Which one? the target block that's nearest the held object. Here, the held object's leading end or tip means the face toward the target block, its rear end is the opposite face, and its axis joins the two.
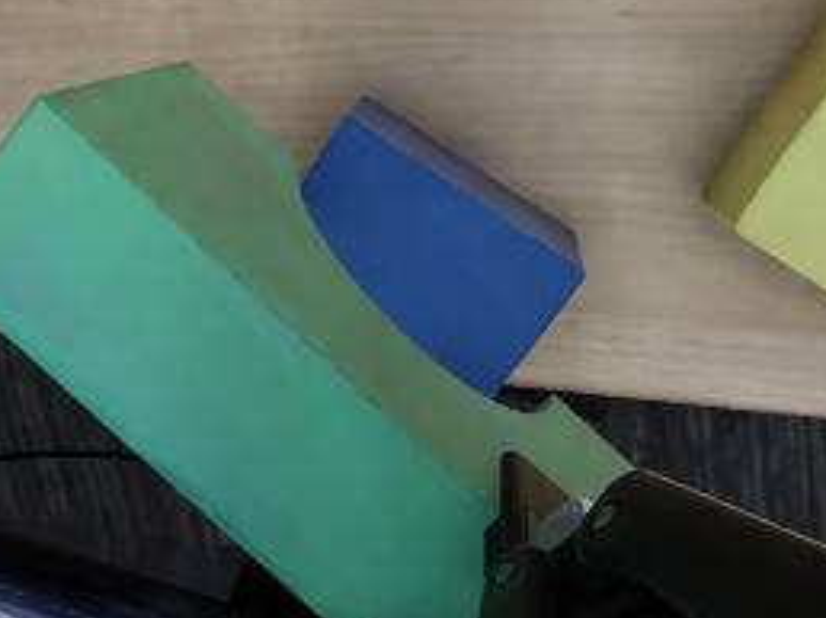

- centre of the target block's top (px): (388, 306)
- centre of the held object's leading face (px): (376, 329)
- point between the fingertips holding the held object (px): (477, 548)
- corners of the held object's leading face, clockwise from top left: (188, 59), (663, 490), (552, 581), (97, 172)
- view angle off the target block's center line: 21 degrees
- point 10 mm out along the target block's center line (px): (383, 319)
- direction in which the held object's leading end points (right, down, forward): [0.18, -0.25, 0.95]
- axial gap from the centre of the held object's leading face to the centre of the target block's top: 27.2 mm
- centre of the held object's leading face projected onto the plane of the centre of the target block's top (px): (390, 292)

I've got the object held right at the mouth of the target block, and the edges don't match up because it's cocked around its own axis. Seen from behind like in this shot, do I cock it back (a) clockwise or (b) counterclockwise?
b

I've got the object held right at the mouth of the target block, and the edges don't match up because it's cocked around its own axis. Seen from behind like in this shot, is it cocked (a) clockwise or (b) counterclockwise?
a

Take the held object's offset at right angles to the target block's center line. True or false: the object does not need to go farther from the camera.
False
